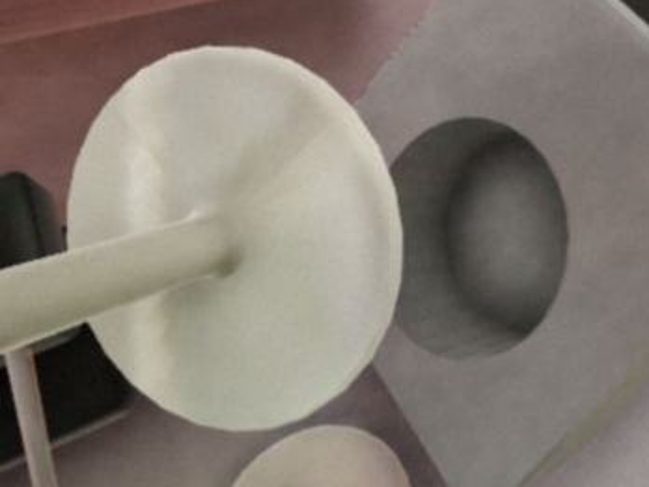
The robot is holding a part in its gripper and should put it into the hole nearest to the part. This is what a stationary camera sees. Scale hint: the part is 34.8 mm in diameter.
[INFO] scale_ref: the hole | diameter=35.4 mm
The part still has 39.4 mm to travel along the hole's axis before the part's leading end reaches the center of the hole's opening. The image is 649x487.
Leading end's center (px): x=235, y=234
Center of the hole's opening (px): x=461, y=235
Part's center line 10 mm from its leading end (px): x=136, y=267
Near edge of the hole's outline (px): x=568, y=228
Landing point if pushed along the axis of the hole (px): x=477, y=222
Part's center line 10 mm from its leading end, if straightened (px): x=120, y=240
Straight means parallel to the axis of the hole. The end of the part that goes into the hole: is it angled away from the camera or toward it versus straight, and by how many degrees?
Away from the camera, 10°
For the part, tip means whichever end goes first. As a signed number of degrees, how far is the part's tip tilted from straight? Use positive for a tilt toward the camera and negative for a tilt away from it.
-10°
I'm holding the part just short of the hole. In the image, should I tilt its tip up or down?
Down
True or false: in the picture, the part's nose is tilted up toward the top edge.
True
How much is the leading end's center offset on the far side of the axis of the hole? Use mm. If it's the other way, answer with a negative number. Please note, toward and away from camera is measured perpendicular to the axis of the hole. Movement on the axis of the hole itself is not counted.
-3
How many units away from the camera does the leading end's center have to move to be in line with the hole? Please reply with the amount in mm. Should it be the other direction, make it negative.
3
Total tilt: 16°
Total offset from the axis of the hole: 3 mm
